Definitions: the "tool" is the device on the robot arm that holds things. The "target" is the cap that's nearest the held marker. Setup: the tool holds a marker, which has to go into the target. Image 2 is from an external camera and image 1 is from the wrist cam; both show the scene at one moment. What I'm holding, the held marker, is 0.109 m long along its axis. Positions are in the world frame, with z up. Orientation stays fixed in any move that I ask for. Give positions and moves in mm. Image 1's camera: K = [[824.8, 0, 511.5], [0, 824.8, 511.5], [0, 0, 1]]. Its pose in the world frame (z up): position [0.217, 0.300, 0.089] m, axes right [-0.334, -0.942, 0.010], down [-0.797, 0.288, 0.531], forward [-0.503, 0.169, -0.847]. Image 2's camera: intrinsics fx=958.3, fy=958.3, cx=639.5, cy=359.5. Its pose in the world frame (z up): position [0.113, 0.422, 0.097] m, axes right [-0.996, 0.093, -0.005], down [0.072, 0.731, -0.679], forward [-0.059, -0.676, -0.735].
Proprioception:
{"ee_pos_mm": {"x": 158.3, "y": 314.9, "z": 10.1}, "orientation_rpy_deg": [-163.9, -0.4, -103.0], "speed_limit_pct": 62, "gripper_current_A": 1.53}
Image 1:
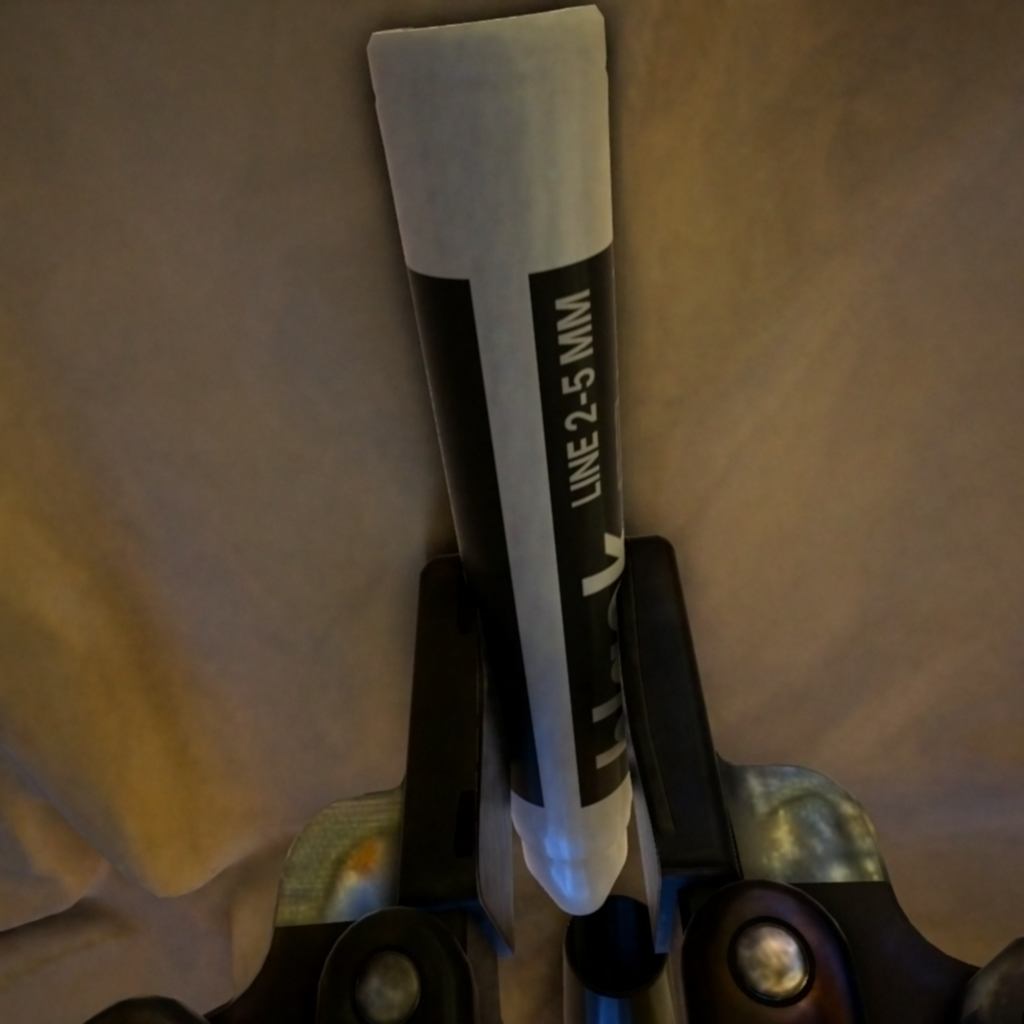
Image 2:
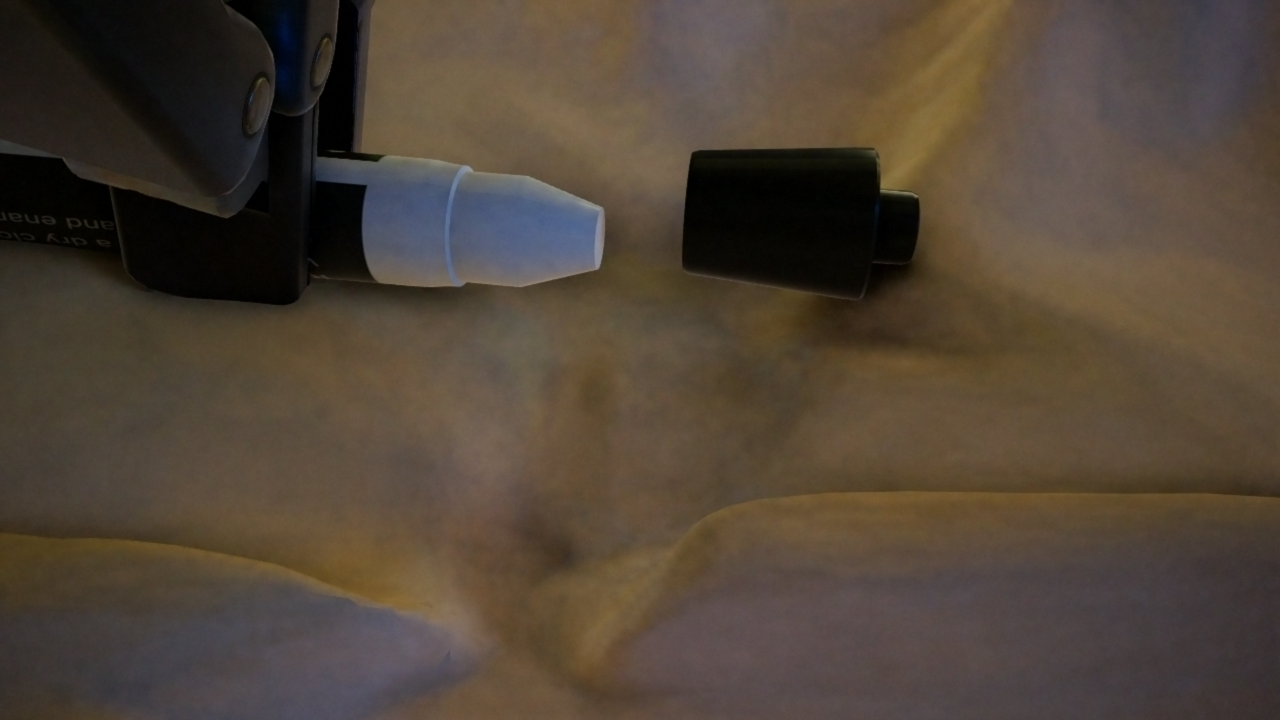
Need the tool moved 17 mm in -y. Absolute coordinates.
{"x": 158.3, "y": 297.9, "z": 10.1}
